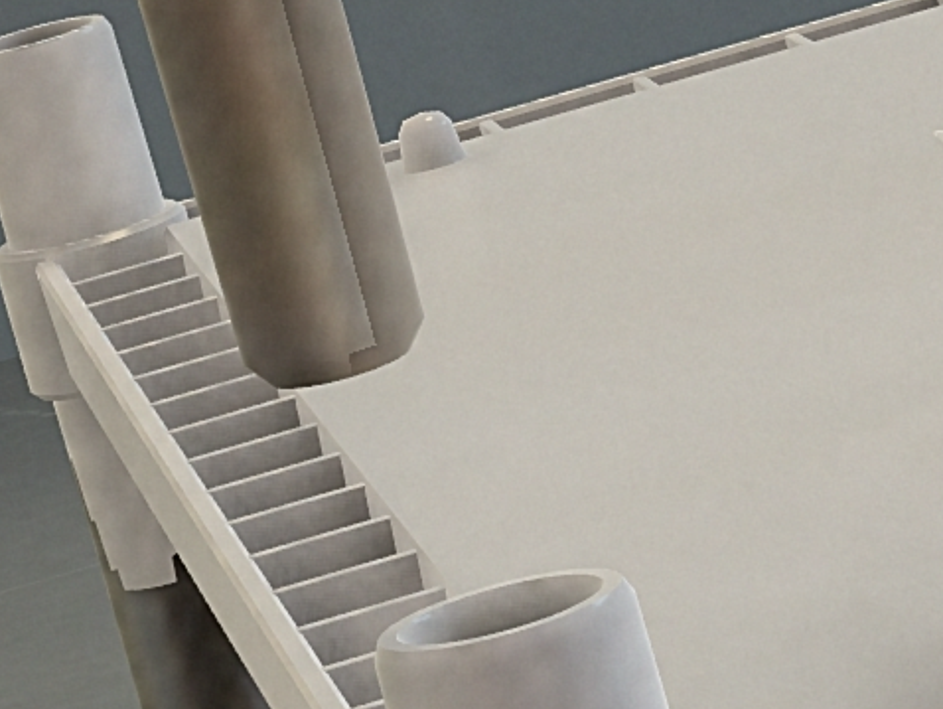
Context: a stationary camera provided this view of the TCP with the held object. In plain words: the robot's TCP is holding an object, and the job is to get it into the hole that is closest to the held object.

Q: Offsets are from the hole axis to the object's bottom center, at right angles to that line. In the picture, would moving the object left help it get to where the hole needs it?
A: No
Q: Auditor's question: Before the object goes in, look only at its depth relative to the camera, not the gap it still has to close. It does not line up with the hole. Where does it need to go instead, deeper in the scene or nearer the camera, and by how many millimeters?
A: Nearer the camera, 5 mm
